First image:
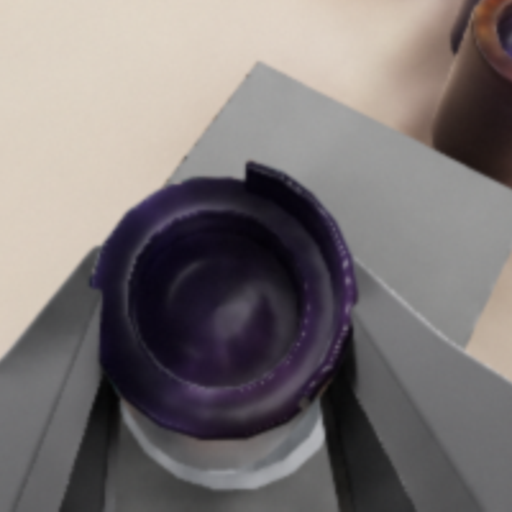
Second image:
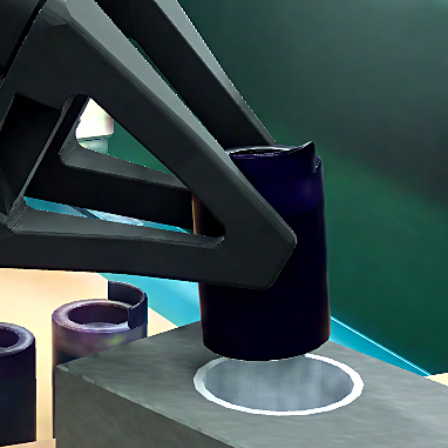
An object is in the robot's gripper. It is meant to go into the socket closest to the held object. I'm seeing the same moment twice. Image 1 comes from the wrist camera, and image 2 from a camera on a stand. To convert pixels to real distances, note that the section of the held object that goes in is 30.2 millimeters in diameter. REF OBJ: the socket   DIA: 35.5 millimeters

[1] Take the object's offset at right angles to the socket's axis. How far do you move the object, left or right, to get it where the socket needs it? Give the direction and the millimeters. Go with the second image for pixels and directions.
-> 3 mm right
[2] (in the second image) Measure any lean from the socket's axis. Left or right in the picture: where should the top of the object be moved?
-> Right
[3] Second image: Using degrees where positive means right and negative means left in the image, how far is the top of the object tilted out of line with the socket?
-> -4.8°
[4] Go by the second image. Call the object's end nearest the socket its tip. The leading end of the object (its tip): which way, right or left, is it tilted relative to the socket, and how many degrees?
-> Right, 4.8°
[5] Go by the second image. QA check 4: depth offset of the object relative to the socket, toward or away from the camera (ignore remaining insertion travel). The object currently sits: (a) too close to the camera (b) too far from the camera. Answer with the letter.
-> b
